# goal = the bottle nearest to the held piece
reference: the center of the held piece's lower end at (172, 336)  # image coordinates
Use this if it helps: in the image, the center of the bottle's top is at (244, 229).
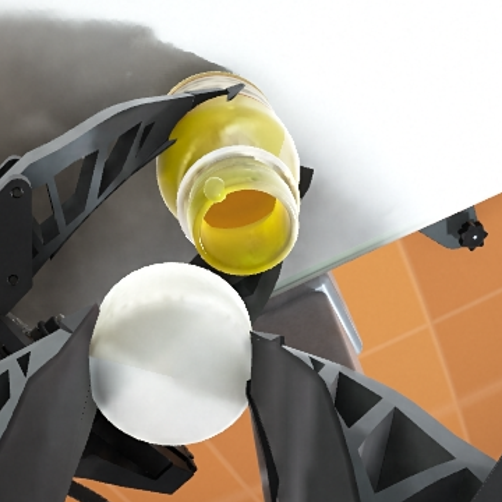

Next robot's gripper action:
Tilt the held piece's tail end 13° away from the camera, pivoting on its leading end. Move the held piece 19 mm right and 3 mm toward the camera. Then push it straight on.
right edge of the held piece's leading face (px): (250, 324)
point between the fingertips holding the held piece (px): (172, 332)
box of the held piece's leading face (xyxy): [94, 262, 250, 403]
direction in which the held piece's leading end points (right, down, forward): [0.02, -0.48, 0.87]
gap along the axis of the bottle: 32 mm
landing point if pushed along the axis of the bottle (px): (167, 254)
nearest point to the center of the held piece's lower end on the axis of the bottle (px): (266, 308)
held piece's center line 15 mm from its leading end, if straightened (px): (175, 387)
